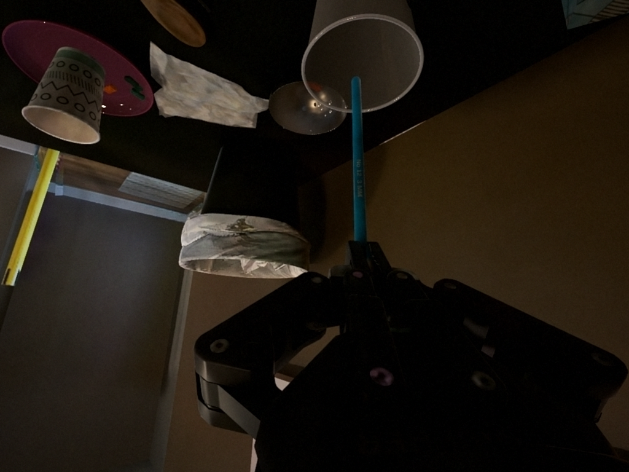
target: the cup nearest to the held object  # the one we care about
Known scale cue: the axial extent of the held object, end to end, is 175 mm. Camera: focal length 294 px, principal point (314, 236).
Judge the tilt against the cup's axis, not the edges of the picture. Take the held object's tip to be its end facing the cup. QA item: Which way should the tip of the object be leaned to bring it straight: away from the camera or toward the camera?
The tip should be leaned 12° toward the camera.

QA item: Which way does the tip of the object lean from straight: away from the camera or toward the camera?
The tip leans 12° away from the camera.

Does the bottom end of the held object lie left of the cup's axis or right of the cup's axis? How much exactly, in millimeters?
left, 3.8 mm

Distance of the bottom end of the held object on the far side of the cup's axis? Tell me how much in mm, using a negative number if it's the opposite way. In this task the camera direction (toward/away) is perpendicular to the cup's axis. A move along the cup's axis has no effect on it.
0.1

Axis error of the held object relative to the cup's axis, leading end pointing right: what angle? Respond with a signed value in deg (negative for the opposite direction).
-1

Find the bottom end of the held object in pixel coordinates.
(356, 80)

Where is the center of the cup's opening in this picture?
(360, 73)

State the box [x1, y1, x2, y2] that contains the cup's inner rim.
[304, 19, 420, 111]

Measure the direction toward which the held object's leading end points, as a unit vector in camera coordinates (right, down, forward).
[0.05, -0.89, 0.46]

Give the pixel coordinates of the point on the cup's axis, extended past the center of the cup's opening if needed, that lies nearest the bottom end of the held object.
(360, 79)

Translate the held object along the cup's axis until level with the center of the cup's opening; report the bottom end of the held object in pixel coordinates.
(356, 74)
